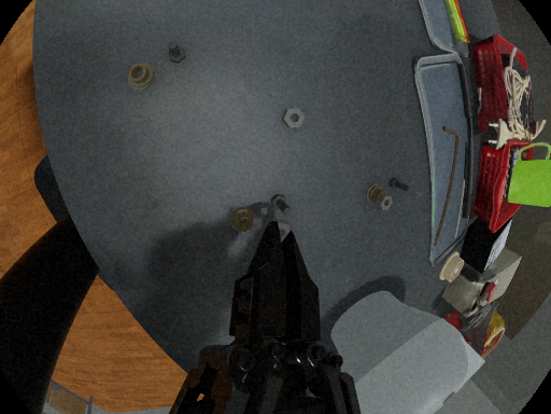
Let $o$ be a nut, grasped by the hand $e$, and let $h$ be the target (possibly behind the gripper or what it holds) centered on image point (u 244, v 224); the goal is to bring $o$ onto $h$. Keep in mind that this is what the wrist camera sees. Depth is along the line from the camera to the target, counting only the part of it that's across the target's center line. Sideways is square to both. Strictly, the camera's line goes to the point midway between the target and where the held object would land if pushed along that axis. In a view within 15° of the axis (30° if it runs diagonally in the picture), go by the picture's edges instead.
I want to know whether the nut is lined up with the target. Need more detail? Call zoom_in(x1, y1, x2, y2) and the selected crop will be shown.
zoom_in(220, 170, 340, 290)
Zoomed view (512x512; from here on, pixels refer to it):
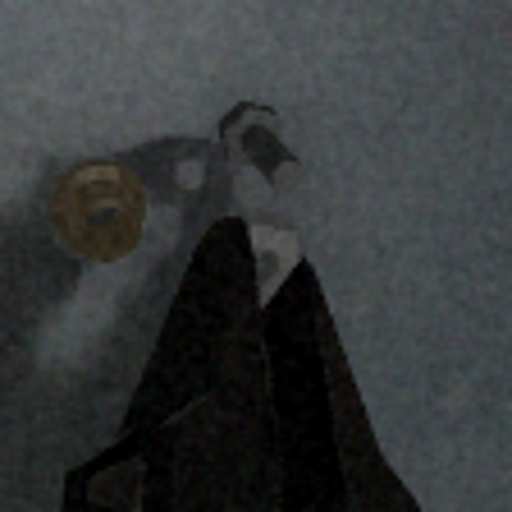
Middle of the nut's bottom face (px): (246, 247)
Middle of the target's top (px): (107, 230)
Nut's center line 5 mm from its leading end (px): (258, 267)
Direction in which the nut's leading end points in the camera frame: [-0.31, -0.41, 0.86]
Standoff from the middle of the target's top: 12.3 mm
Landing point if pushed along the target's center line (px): (221, 209)
